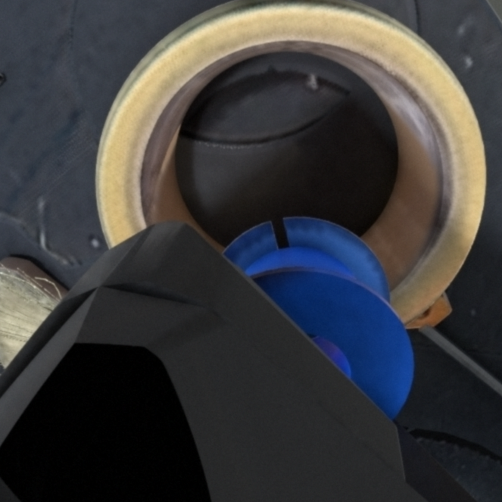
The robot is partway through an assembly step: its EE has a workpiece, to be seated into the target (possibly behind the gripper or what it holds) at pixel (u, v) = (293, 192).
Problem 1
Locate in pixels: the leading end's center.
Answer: [297, 304]
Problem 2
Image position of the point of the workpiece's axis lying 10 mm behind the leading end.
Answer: [297, 322]
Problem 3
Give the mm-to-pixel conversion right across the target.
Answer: 3.9
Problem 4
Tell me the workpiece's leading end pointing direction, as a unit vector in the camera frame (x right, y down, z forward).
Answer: [0.01, -0.50, 0.87]
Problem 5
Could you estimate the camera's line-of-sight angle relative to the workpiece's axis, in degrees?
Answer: 28
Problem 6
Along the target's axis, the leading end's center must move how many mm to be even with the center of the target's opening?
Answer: Unclear when looking along the axis: roughly 0 to 9 mm. A side view would help.
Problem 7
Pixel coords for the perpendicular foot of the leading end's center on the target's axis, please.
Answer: [293, 195]
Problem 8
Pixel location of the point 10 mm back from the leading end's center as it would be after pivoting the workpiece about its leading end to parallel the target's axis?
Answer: [299, 321]
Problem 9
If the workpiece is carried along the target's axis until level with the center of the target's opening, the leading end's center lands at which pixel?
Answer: [297, 299]
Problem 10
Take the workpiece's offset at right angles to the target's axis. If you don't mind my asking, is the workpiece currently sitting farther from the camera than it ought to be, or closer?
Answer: farther
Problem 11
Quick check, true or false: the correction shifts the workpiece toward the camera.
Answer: True
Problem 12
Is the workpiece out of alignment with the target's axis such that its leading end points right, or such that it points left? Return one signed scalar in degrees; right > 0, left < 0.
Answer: 3
